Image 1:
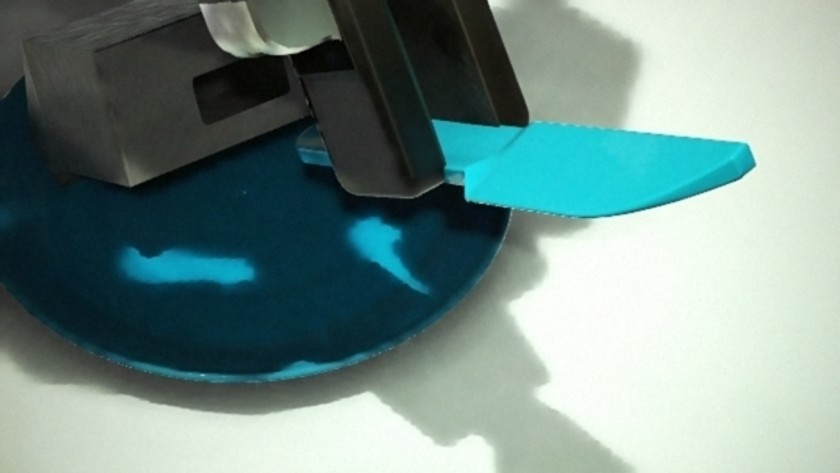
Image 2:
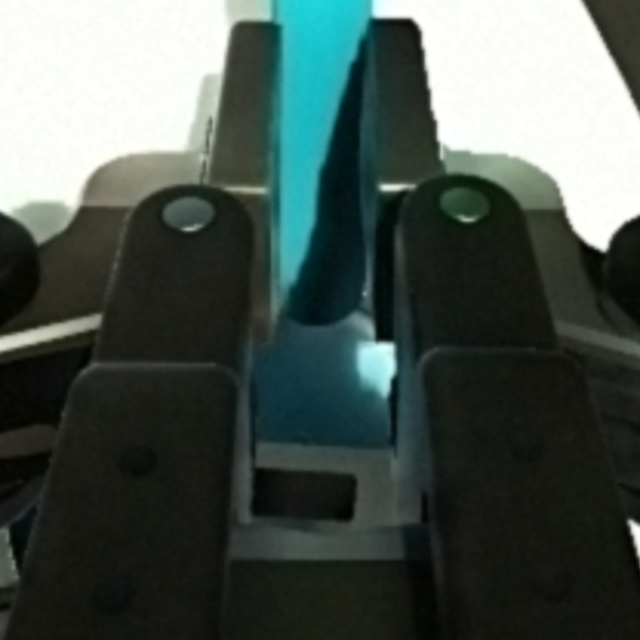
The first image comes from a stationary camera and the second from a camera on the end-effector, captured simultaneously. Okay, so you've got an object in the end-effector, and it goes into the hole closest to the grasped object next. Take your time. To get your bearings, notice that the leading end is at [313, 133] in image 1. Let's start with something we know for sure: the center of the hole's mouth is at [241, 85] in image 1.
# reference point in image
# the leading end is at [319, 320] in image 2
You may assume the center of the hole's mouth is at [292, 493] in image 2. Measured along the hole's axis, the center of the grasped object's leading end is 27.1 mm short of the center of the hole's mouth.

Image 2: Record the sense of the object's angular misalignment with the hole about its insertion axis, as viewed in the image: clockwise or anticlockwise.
anticlockwise

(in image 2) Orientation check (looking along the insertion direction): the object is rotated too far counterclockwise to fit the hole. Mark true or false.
True

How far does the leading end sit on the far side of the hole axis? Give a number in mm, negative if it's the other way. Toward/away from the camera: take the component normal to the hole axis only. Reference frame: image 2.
5

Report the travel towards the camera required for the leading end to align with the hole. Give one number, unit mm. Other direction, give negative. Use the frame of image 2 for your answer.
5
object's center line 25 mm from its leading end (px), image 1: [393, 143]
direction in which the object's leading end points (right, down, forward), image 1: [-0.55, -0.10, 0.83]
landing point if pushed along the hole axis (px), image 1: [232, 118]
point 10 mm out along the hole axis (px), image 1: [270, 90]

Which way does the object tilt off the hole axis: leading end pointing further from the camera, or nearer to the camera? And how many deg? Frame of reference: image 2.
2.2 degrees further
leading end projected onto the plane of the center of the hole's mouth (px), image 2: [319, 468]
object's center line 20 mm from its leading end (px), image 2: [320, 203]

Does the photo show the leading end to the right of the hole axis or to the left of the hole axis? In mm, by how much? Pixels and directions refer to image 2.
4 mm right

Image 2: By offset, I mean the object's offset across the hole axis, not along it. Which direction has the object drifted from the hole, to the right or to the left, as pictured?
It has drifted to the right.

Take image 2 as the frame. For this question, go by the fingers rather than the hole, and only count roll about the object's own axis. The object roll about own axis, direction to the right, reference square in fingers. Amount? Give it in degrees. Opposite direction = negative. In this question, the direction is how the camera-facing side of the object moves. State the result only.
6.3
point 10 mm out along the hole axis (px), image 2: [292, 439]
